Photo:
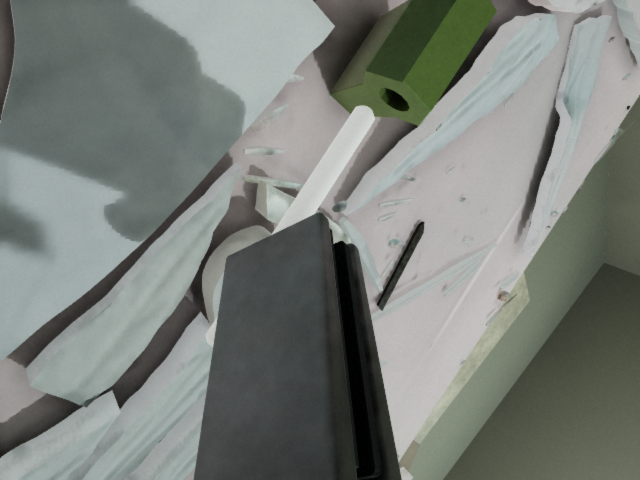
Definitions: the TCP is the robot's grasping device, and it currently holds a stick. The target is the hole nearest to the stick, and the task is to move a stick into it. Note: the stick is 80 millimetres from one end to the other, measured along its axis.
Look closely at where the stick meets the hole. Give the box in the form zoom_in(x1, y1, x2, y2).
zoom_in(280, 40, 430, 190)
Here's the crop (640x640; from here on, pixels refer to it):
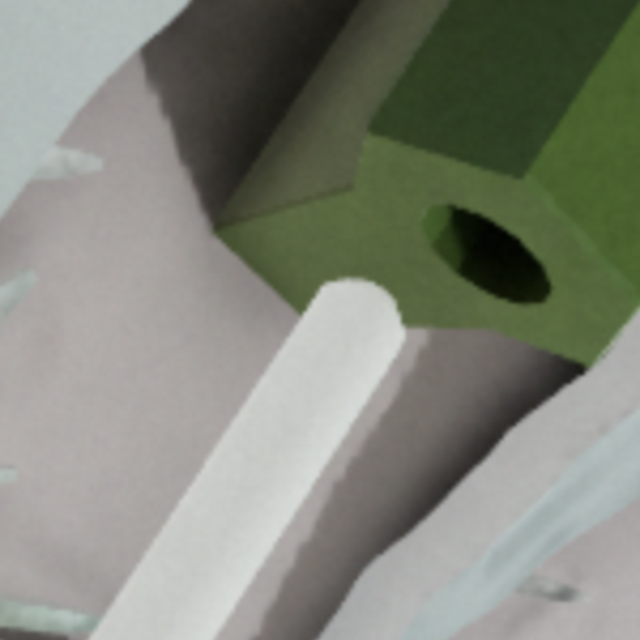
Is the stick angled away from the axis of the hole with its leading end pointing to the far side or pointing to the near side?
far side
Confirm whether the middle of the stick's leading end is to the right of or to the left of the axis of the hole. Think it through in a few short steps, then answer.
Leading end at (373, 300), hole at (485, 256)
Gap along the axis ≈ 7.1 mm
Pushed straight in, it lands at (428, 215)
Its miss has a component of 69.4 px left
Scale that way ≈ 14.26 px/mm
Offset = 69.4 / 14.26 = 4.9 mm
So: left
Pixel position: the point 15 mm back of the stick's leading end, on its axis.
(262, 469)
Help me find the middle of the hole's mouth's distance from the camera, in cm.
12.5 cm
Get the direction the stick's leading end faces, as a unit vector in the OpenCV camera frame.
[0.53, -0.83, 0.18]
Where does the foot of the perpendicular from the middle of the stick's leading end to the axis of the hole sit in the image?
(429, 340)
